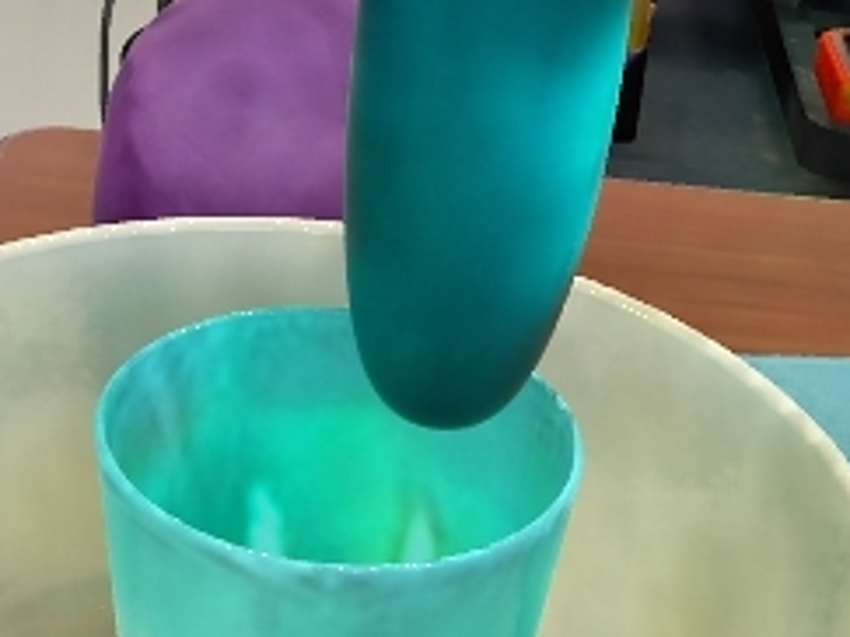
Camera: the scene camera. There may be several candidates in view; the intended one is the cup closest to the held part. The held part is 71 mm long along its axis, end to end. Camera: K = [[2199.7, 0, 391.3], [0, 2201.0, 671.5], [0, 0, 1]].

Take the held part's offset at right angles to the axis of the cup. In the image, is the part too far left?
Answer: No
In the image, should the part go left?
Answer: Yes
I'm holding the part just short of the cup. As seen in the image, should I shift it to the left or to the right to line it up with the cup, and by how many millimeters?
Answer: To the left, 9 mm
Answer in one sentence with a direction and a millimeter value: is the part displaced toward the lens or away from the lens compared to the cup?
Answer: It is displaced 3 mm away from the lens.
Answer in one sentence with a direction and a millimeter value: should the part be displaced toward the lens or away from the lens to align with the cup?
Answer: It should be displaced 3 mm toward the lens.
